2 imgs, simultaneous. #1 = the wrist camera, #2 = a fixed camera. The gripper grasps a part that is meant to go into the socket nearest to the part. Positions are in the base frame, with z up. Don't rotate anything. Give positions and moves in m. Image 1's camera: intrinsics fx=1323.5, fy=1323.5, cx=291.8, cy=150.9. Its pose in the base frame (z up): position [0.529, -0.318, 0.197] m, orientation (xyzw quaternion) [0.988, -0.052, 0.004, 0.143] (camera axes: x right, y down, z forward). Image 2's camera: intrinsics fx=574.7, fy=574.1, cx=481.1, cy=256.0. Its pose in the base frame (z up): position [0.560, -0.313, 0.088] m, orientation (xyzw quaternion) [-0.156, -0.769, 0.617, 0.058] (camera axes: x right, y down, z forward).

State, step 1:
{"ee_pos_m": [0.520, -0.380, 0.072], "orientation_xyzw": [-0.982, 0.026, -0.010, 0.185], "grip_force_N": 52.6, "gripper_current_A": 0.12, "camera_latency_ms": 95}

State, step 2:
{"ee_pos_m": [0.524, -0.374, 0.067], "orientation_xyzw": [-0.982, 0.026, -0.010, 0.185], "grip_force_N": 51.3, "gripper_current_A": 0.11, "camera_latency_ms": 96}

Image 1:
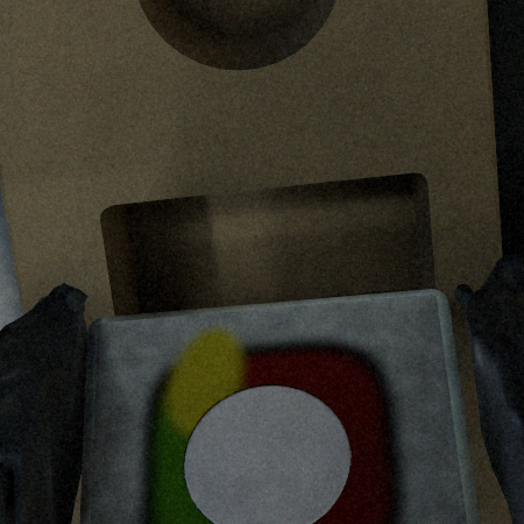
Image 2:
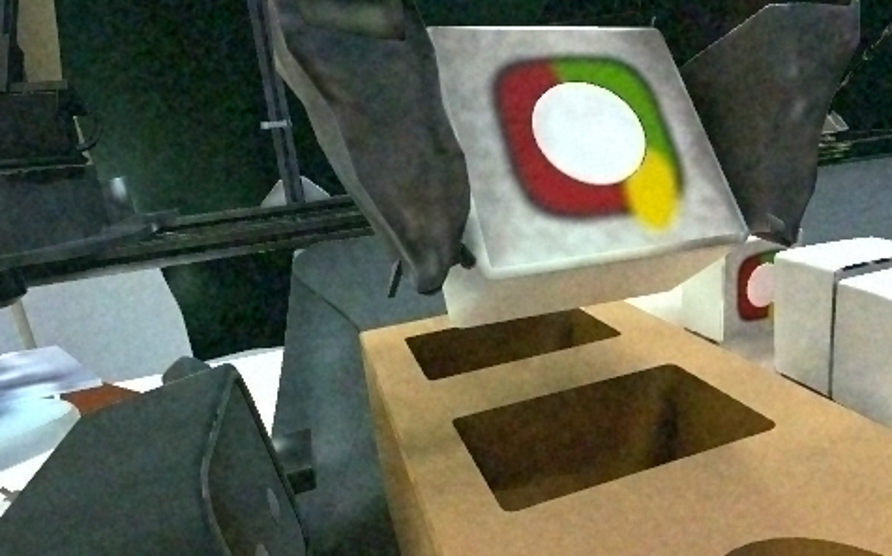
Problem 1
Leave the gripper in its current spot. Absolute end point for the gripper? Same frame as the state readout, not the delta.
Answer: [0.524, -0.374, 0.067]

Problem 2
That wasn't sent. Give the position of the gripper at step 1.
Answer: [0.520, -0.380, 0.072]
